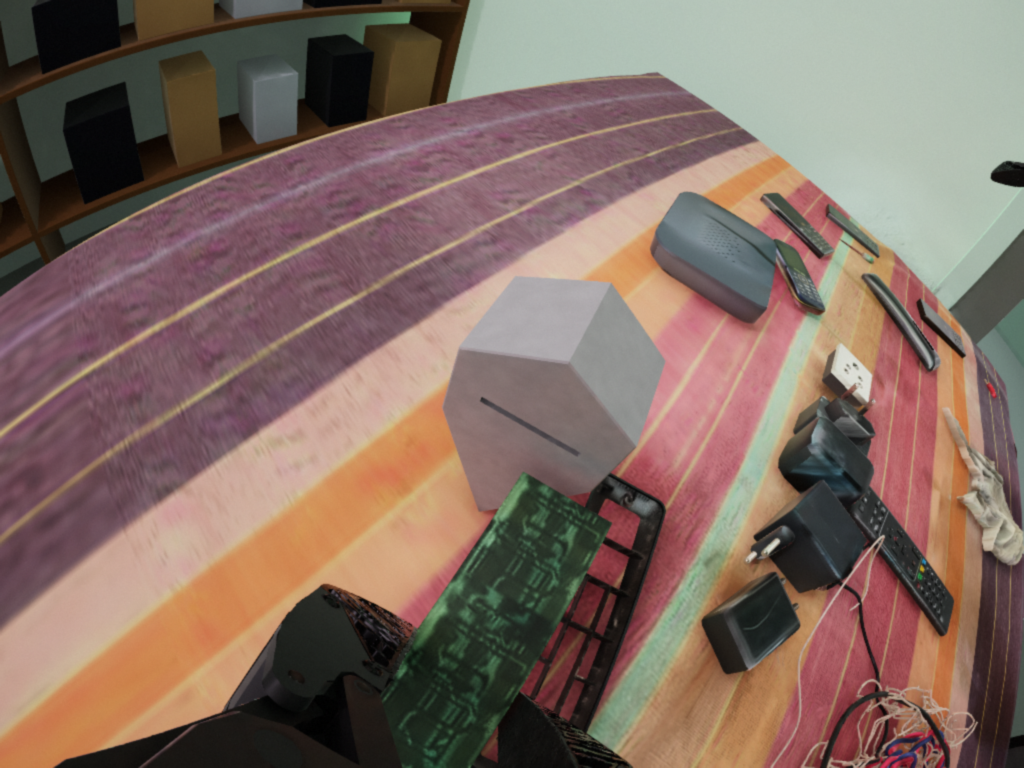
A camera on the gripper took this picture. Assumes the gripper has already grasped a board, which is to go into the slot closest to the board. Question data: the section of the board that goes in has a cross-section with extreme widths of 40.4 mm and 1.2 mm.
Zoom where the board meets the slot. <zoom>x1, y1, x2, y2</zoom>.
<zoom>190, 258, 700, 768</zoom>
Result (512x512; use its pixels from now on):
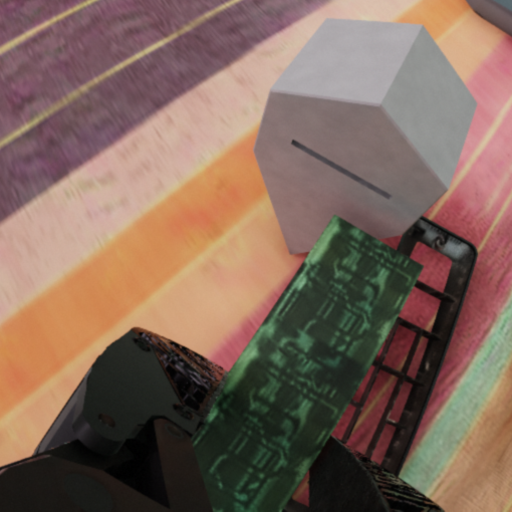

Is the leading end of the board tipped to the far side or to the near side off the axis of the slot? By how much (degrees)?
3 deg to the near side

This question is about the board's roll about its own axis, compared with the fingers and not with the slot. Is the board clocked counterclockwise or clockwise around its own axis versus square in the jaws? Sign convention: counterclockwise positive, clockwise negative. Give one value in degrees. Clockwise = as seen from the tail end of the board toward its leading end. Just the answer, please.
9

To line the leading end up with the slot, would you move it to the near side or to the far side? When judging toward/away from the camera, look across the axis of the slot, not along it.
Near side

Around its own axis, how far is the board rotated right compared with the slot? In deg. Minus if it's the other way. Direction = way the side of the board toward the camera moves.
-6

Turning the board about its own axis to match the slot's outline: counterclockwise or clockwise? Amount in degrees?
6 deg clockwise

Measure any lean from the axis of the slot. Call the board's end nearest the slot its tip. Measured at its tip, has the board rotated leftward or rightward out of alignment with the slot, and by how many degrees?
Rightward, 4°

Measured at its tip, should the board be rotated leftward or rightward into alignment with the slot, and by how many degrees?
Leftward, 4°

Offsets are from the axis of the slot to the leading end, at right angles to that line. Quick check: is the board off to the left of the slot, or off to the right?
It's off to the right.

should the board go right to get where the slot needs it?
no

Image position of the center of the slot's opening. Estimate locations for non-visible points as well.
(341, 169)

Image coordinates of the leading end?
(379, 240)

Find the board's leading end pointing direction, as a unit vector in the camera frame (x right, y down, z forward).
[0.50, -0.67, 0.56]

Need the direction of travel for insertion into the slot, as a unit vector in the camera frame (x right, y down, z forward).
[0.42, -0.67, 0.61]

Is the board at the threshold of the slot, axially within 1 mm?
No

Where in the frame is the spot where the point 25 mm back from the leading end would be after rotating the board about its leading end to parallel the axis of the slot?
(353, 294)

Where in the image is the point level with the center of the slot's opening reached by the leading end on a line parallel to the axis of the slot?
(388, 220)
